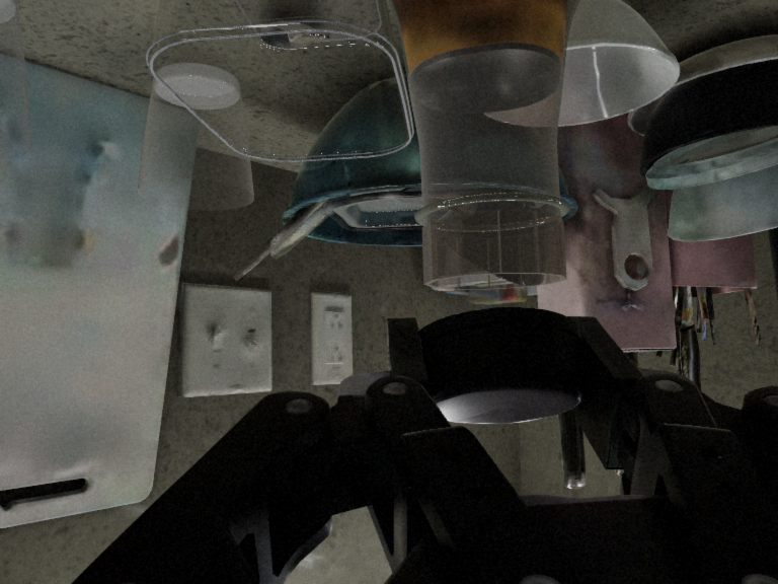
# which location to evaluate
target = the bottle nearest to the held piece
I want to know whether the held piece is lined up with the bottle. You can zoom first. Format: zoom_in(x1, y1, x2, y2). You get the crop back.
zoom_in(350, 190, 590, 430)
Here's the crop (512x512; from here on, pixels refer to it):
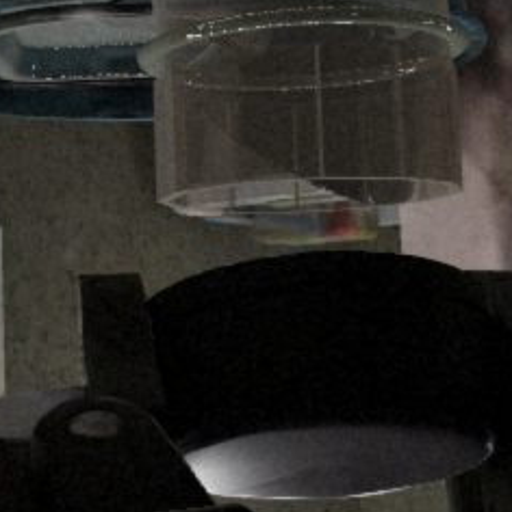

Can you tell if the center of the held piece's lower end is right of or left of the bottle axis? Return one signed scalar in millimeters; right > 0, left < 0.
-1

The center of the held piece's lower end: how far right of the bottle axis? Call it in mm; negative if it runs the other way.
-1

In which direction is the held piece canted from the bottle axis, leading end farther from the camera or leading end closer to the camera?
Farther

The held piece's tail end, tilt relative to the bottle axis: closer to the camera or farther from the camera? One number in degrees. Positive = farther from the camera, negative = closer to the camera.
-18

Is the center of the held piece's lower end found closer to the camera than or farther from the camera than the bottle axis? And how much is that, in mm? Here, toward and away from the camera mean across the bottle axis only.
Can't tell exactly from this view: somewhere between 3 mm closer and 7 mm farther. A closer look or another angle would help.

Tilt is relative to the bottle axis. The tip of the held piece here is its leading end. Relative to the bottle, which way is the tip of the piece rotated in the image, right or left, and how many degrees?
Left, 3 degrees

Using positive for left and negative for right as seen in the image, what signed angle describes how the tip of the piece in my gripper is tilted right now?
3°

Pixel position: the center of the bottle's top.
x=308, y=196

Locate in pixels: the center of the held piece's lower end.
x=308, y=316

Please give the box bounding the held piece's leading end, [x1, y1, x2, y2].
[133, 248, 489, 370]

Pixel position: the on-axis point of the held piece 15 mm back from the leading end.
x=320, y=441

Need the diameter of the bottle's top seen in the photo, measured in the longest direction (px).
303 px

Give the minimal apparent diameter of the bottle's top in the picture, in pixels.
34 px

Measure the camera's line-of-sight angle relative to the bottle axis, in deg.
84°

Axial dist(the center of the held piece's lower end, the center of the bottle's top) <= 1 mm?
No

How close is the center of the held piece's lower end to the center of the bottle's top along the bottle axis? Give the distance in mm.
14 mm

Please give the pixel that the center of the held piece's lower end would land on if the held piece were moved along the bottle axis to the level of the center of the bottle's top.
x=303, y=197

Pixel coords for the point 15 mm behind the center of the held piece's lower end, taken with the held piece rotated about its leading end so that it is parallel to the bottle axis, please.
x=313, y=445
